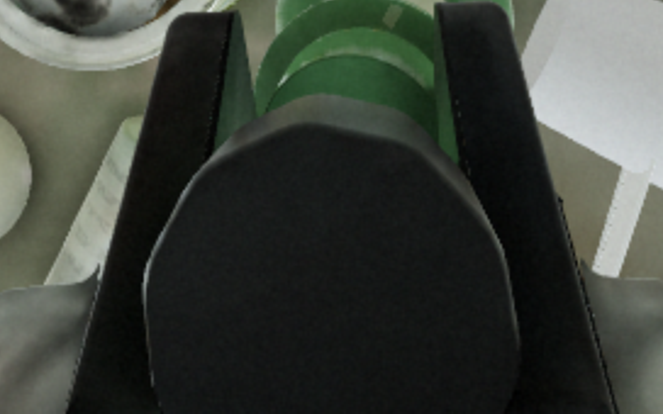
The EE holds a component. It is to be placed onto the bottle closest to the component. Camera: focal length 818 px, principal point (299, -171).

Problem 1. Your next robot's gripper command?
Swing the component's rear end 7 degrees farther from the camera, pivoting on its leading end. Shift the component 0.9 mm left. Then slide it straight on.
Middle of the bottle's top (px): (352, 153)
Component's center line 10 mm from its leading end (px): (328, 297)
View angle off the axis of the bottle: 19 degrees
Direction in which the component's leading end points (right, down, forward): [0.10, 0.17, 0.98]
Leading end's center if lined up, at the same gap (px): (323, 248)
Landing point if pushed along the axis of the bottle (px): (362, 151)
